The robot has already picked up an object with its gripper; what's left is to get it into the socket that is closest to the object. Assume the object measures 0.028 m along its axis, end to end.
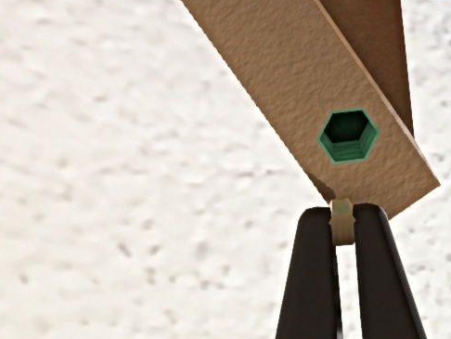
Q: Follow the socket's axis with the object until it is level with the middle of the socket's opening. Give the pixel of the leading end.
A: [339, 202]
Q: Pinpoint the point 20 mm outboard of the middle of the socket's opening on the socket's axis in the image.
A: [355, 165]
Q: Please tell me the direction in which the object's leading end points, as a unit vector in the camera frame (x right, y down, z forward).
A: [-0.12, -0.02, 0.99]
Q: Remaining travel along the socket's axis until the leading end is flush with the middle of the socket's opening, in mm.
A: Can't tell exactly from nearly end-on: roughly 0 to 4 mm. A side view would settle it.
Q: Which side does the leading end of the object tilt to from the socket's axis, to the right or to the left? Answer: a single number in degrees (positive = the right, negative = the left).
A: 1
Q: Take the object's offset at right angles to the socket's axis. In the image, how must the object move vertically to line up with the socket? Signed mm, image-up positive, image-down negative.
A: +9.3 mm
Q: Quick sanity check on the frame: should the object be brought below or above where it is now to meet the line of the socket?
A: Above
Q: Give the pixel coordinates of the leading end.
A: [339, 203]
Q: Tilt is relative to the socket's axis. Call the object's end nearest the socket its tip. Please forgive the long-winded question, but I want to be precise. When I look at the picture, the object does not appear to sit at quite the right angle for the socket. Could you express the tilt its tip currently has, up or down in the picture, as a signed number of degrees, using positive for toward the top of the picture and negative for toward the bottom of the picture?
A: -7°
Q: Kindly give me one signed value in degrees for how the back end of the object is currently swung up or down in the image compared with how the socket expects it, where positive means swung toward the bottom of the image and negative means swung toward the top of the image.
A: -7°
